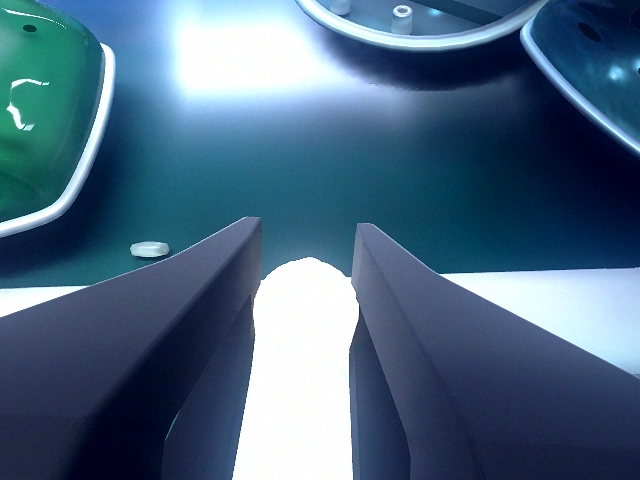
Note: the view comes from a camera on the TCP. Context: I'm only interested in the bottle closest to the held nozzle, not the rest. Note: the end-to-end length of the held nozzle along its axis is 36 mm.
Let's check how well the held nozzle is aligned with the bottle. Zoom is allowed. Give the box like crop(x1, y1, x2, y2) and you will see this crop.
crop(160, 100, 540, 480)
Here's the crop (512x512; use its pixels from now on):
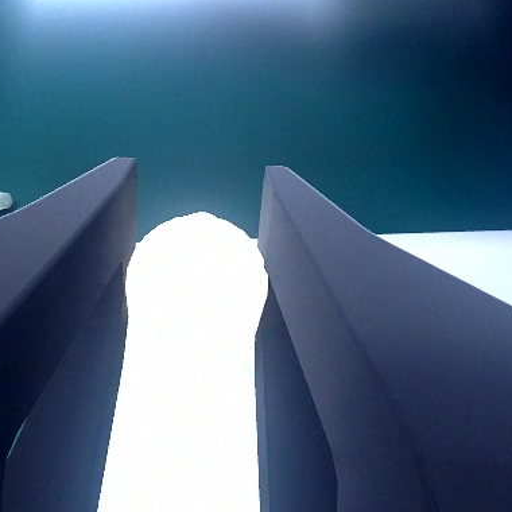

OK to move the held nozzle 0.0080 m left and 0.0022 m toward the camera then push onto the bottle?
No. Tilt the held nozzle's tail end 16.8° away from the camera, pivoting on its lower end. Then make that move, and guide it straight on.

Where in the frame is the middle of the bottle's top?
(149, 404)

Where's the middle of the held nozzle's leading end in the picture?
(193, 317)

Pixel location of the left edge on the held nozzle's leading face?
(129, 328)

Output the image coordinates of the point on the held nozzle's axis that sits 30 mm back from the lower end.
(192, 246)

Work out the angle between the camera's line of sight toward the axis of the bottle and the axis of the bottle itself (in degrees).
25.6°

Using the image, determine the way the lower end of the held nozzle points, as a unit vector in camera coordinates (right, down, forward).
[-0.02, 0.37, 0.93]

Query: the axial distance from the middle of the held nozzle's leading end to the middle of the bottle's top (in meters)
0.0186 m

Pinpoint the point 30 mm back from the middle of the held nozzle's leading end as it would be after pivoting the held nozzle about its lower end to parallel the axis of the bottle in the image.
(178, 174)

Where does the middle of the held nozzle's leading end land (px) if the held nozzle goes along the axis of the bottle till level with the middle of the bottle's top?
(200, 380)

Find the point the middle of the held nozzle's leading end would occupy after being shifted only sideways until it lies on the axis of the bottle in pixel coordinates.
(135, 342)
